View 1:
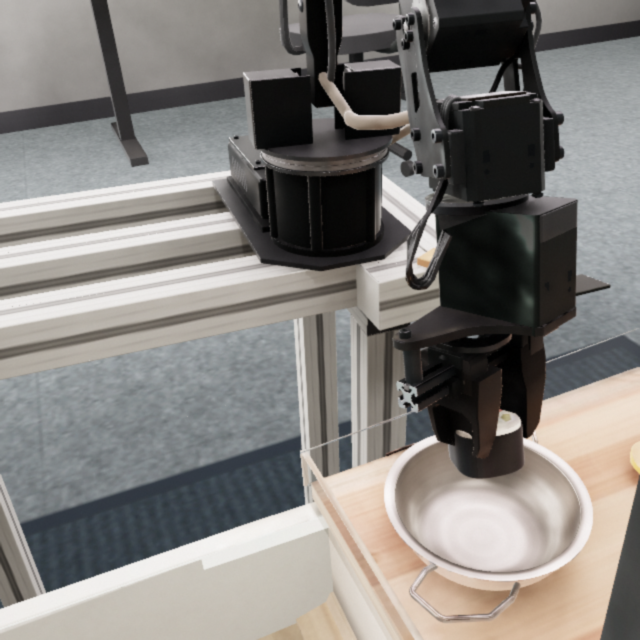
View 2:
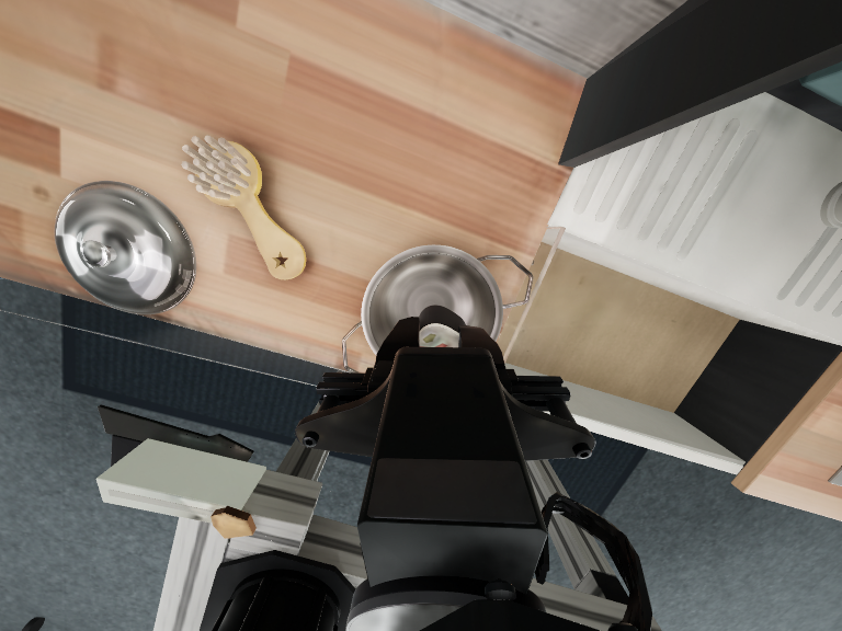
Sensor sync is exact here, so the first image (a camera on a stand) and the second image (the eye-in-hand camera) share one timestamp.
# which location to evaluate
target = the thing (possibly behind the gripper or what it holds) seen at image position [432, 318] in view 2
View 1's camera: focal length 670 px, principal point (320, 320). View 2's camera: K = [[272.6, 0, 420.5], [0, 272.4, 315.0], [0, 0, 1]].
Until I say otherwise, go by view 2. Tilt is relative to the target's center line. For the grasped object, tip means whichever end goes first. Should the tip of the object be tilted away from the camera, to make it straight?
Yes

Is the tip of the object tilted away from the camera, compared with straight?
No

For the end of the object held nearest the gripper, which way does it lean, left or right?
left

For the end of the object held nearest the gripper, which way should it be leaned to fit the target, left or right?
right
